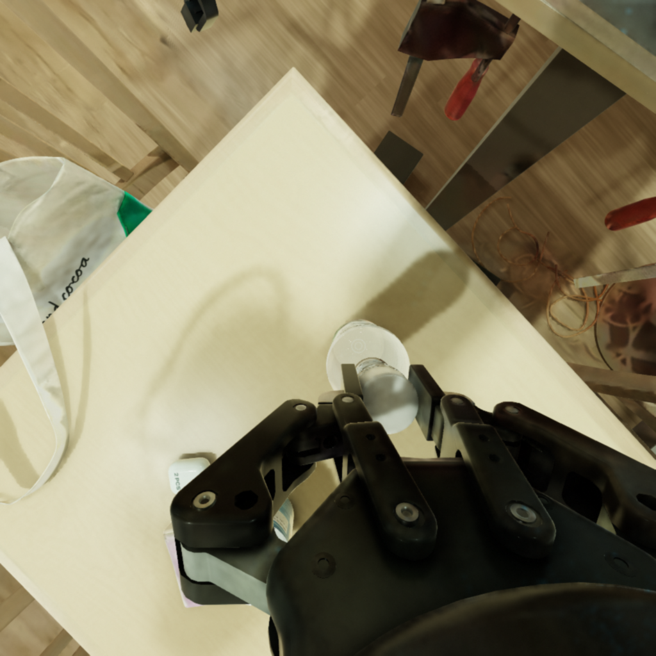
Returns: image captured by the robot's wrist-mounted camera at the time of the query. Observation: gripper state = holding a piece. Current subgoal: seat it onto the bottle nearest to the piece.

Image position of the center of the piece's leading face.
(379, 393)

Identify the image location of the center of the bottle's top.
(375, 384)

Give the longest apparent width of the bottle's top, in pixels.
41 px

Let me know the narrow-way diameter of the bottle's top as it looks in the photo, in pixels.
40 px

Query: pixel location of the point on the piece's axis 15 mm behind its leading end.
(385, 399)

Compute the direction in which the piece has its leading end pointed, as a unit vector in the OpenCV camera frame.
[-0.02, -0.01, 1.00]

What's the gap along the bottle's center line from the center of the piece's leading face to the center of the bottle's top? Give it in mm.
Unclear when looking along the axis: about 17 to 38 mm. A look from the side would settle it.

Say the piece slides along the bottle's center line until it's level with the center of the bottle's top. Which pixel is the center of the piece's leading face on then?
(375, 384)

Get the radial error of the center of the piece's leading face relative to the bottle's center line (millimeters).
0 mm

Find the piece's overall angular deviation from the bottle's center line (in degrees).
5°
